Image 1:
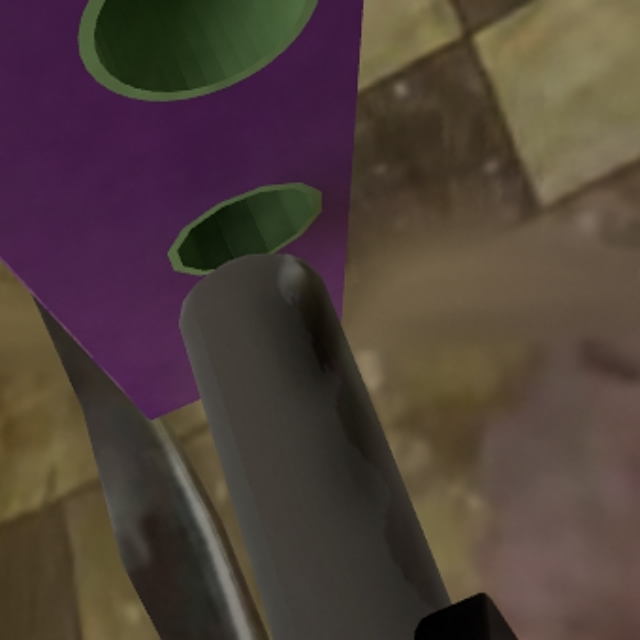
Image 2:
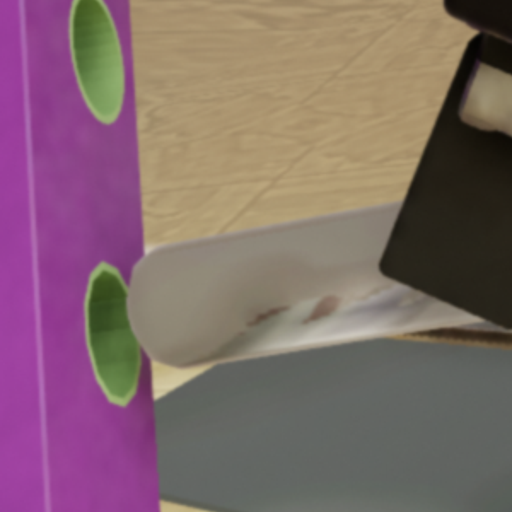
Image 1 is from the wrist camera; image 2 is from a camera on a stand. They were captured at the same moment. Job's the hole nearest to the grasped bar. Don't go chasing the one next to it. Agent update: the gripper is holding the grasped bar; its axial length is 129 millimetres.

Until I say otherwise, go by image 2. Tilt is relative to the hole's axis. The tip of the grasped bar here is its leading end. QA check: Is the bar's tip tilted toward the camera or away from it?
The tip is tilted 4° away from the camera.
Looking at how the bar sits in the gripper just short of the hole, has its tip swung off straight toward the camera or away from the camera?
Its tip has swung 4° away from the camera.
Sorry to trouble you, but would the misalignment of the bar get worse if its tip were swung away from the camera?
Yes
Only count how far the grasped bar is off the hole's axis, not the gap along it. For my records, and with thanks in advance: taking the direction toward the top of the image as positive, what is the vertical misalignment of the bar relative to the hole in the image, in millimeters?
+3 mm
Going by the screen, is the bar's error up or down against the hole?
The error is up on the screen.
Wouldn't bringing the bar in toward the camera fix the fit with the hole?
No
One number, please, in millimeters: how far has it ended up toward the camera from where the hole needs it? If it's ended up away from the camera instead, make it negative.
+3 mm
